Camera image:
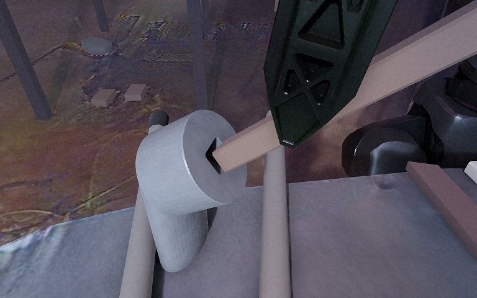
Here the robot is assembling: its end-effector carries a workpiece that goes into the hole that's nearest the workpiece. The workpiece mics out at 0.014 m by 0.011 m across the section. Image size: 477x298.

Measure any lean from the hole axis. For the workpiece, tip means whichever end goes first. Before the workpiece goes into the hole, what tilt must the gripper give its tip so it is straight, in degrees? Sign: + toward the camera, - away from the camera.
+3°
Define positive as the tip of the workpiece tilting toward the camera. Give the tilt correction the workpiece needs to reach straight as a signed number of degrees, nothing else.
3
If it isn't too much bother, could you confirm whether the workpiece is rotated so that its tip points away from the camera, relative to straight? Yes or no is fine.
Yes
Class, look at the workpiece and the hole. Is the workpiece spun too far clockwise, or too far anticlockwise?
clockwise
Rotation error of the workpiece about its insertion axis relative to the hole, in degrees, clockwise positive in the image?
+11
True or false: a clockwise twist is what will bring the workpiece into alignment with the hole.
False
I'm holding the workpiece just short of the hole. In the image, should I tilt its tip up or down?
Up
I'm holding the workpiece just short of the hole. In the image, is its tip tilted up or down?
Down
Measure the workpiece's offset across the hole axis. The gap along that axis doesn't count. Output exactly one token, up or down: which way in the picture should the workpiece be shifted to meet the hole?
up
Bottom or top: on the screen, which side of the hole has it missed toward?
bottom
